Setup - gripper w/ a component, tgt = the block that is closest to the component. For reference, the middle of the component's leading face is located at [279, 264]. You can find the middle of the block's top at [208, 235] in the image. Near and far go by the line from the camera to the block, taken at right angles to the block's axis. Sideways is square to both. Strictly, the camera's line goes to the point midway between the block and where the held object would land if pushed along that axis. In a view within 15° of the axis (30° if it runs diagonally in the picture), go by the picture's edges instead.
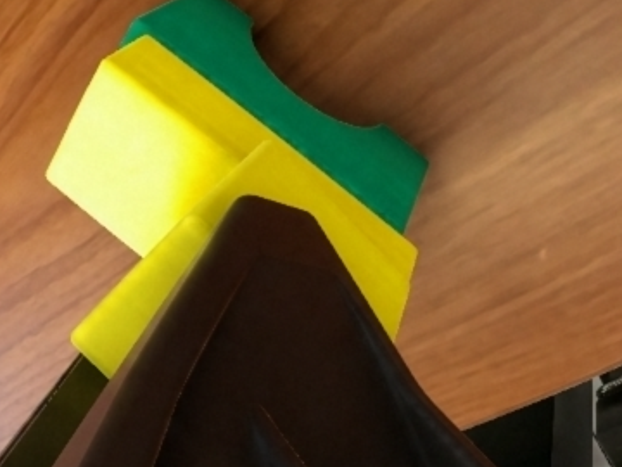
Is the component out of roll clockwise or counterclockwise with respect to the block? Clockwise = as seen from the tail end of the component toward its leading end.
Clockwise
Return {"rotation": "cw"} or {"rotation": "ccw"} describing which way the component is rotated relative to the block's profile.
{"rotation": "cw"}
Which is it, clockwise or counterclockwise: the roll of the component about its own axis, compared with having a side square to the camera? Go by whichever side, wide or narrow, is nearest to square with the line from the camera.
Clockwise
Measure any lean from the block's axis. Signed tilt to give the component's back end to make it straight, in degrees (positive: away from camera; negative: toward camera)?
+6°
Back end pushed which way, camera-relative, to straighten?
Away from the camera.
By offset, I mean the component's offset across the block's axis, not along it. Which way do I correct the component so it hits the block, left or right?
left
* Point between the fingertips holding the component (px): [190, 278]
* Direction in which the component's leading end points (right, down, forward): [0.32, -0.42, 0.85]
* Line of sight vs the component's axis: 34 degrees
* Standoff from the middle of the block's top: 3.7 mm
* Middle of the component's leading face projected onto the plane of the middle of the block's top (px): [287, 251]
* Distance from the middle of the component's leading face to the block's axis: 13.5 mm
